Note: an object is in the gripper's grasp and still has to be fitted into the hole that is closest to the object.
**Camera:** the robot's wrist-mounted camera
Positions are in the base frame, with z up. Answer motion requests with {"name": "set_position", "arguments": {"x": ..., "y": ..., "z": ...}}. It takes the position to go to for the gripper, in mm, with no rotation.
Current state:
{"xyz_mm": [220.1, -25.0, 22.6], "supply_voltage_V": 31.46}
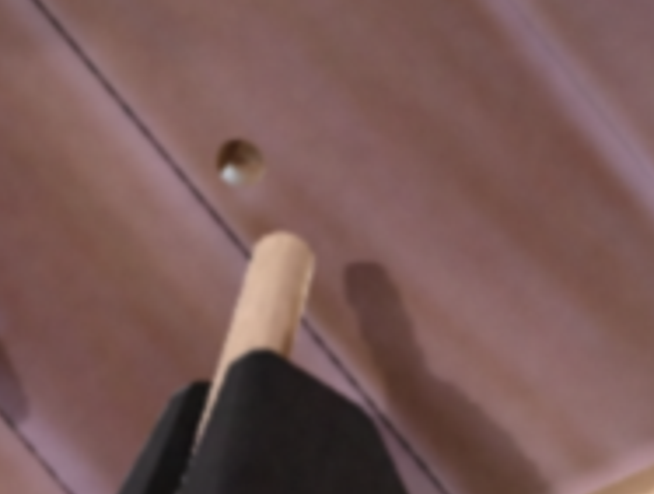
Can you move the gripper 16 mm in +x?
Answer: {"name": "set_position", "arguments": {"x": 236.1, "y": -25.0, "z": 22.6}}

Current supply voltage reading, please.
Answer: 31.46 V
